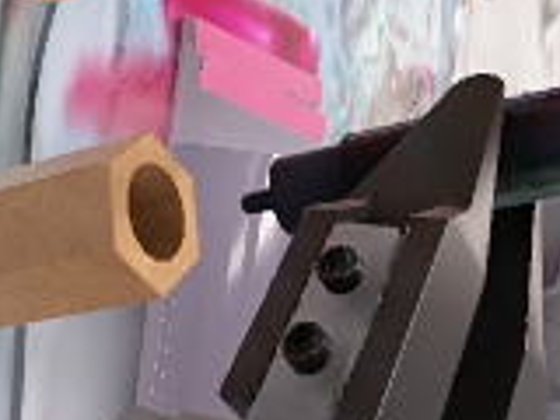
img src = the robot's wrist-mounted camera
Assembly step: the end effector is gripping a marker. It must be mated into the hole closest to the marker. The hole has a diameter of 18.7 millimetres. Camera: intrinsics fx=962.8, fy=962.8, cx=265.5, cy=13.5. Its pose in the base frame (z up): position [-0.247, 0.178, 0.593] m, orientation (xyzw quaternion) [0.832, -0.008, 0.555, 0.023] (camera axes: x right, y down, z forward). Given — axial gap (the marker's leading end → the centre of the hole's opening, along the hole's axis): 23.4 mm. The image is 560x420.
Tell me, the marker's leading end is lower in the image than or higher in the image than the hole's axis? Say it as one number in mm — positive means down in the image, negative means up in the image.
2.3

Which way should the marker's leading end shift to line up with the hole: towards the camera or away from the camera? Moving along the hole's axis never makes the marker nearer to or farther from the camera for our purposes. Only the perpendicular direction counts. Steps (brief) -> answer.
Leading end at x=241, y=205, hole at x=157, y=211
Gap along the axis ≈ 23.4 mm
Pushed straight in, it lands at x=126, y=231
Its miss has a component of 33.8 px towards the camera
Scale that way ≈ 3.17 px/mm
Offset = 33.8 / 3.17 = 10.7 mm
=> Away

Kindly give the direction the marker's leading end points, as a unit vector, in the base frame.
[0.03, -0.29, -0.96]

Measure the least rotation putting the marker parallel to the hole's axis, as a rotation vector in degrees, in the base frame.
[-1, 0, 0]

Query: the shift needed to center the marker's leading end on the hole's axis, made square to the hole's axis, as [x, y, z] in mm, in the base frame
[10.9, 1.1, 0.0]

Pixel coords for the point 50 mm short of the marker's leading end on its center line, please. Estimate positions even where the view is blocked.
x=542, y=144

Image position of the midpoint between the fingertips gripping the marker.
x=503, y=106

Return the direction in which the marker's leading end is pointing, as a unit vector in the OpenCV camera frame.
[-0.87, 0.26, 0.41]
